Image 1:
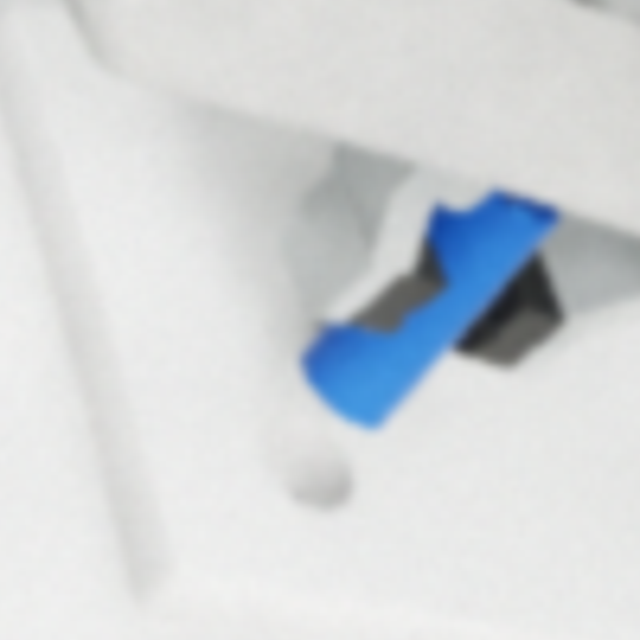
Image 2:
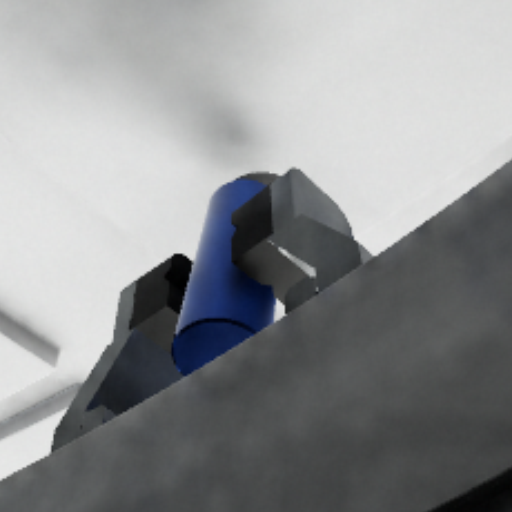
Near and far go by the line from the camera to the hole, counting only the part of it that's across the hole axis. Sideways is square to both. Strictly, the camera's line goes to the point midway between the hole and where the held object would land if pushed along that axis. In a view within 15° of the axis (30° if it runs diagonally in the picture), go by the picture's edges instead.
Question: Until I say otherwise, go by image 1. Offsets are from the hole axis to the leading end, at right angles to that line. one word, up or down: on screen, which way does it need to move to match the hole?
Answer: down

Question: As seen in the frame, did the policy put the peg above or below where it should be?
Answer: Above

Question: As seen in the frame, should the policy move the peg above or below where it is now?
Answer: Below

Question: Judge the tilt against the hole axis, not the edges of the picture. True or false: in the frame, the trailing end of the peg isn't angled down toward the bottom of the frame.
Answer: True

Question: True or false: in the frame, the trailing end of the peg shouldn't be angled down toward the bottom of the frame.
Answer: False

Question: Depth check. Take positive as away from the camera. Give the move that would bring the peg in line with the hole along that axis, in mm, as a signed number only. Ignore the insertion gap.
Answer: -5.6

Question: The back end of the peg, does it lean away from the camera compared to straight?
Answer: Yes

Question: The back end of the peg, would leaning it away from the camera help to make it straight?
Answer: No

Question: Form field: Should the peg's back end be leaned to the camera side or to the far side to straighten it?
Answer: The back end should be leaned 11° to the camera side.
